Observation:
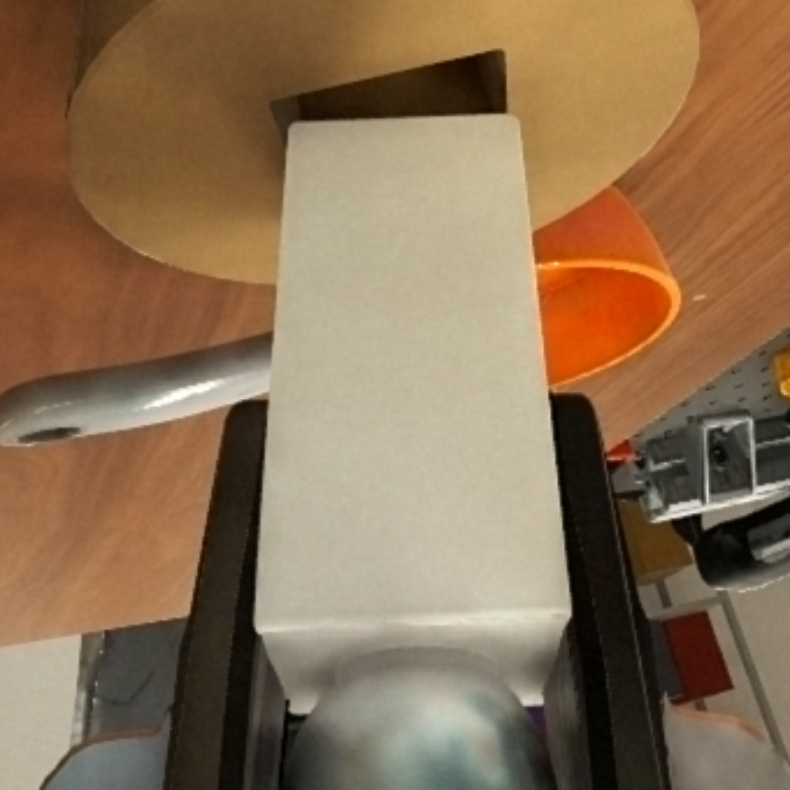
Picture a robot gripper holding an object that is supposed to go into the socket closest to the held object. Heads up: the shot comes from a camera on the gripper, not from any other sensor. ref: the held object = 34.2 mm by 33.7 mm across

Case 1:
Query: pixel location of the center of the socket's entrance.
x=401, y=139

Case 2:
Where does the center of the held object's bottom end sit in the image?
x=407, y=188

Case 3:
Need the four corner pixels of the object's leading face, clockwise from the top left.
x=287, y=119, x=518, y=110, x=510, y=248, x=311, y=255

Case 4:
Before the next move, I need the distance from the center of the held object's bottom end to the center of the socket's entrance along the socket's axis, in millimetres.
6.4 mm

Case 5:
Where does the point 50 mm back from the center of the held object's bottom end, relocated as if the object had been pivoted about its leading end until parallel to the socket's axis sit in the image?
x=491, y=588

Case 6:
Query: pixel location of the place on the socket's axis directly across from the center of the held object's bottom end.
x=408, y=175

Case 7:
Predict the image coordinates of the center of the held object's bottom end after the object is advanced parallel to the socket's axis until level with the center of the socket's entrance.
x=399, y=152

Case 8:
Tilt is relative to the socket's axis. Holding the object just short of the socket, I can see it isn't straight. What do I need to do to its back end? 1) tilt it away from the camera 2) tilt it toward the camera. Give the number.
1

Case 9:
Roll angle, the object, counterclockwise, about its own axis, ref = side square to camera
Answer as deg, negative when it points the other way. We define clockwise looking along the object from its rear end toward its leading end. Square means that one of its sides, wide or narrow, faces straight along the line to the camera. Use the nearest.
1

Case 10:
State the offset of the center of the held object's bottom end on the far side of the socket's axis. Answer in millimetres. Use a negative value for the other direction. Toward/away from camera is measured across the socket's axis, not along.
3.9

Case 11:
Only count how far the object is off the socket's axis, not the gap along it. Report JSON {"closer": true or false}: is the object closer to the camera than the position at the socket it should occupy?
{"closer": false}

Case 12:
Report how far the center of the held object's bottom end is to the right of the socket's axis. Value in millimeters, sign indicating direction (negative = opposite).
-0.6

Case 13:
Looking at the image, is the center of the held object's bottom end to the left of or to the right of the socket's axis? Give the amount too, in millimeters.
left, 0.6 mm

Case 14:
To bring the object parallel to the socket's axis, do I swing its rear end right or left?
right

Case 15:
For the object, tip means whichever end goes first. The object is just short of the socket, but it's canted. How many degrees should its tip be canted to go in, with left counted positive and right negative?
+9°

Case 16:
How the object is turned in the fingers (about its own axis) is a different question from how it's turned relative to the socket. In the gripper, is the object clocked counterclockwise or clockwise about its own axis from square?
counterclockwise

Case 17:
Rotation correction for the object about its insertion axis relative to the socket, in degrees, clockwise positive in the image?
-5

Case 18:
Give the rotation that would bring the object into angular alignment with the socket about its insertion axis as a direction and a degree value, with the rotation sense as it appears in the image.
anticlockwise 5 deg
